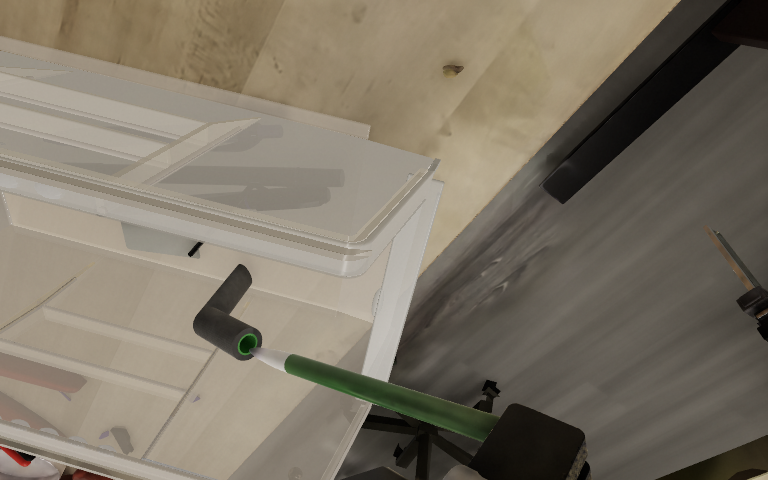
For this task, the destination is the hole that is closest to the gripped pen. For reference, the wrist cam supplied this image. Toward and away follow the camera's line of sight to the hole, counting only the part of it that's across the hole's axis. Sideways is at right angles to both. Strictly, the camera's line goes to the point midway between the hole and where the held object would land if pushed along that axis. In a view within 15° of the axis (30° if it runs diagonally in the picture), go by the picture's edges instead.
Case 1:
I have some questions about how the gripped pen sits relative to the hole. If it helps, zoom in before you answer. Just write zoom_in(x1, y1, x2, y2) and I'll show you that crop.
zoom_in(210, 310, 310, 410)
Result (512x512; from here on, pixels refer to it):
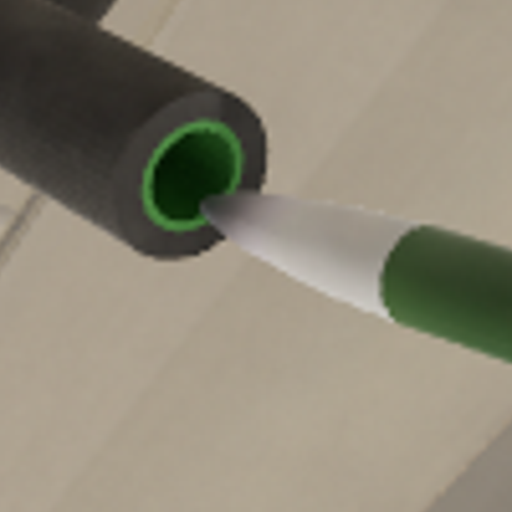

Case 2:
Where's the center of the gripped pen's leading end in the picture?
(203,203)

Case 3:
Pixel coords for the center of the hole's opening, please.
(193,175)

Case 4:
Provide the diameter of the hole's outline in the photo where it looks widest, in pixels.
100 px

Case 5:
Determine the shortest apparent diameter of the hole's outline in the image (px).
74 px

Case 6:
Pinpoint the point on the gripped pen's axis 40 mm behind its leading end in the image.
(482,295)

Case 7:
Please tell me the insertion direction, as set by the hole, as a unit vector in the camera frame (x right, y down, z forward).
[-0.74, -0.15, 0.65]

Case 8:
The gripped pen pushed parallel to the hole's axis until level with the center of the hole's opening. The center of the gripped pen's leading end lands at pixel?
(189,196)

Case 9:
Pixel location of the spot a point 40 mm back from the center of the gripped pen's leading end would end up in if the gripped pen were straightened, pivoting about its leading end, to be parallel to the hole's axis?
(466,353)

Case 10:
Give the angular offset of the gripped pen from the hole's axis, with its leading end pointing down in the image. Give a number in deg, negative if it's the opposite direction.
7

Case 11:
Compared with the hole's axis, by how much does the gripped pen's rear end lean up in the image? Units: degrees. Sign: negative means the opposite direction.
7
